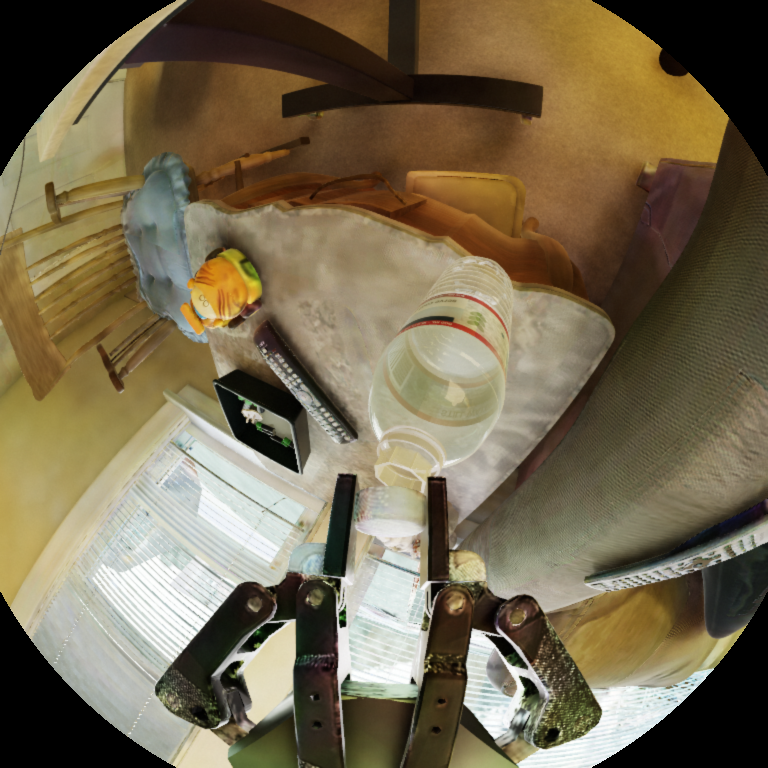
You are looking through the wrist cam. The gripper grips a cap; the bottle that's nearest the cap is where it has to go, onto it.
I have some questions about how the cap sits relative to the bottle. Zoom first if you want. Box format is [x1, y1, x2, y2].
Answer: [320, 440, 440, 560]
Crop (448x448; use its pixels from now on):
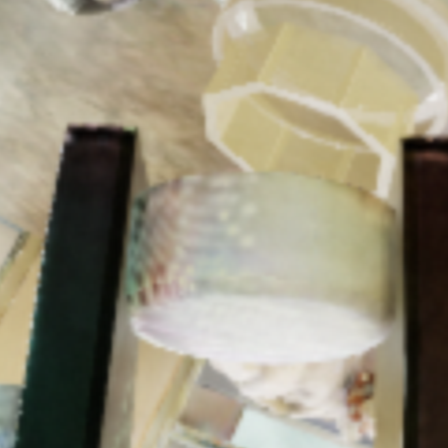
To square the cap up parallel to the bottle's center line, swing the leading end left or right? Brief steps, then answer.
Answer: Leading end at (262, 226)
10 mm back along its center line: (257, 323)
If it were straight, that would be at (221, 313)
The difference has a component of 37.2 px right
At about 10.79 px/mm, that's 37.2 / 10.79 = 3.4 mm
Its rear end leans asin(3.4 / 10) = 20° that way, so its leading end points left
So: right
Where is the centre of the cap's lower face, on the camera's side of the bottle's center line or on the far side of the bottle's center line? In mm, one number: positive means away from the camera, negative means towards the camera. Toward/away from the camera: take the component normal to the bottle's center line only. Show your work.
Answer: Leading end at (262, 226), bottle at (296, 148)
Gap along the axis ≈ 9.0 mm
Pushed straight on, it lands at (296, 153)
Its miss has a component of 4.1 px away from the camera
Scale that way ≈ 4.68 px/mm
Offset = 4.1 / 4.68 = 0.9 mm
So: 0.9
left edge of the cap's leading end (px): (123, 211)
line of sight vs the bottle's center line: 62°
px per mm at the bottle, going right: 10.0
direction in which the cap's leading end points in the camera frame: [0.05, -0.71, 0.70]
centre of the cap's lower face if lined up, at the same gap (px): (262, 222)
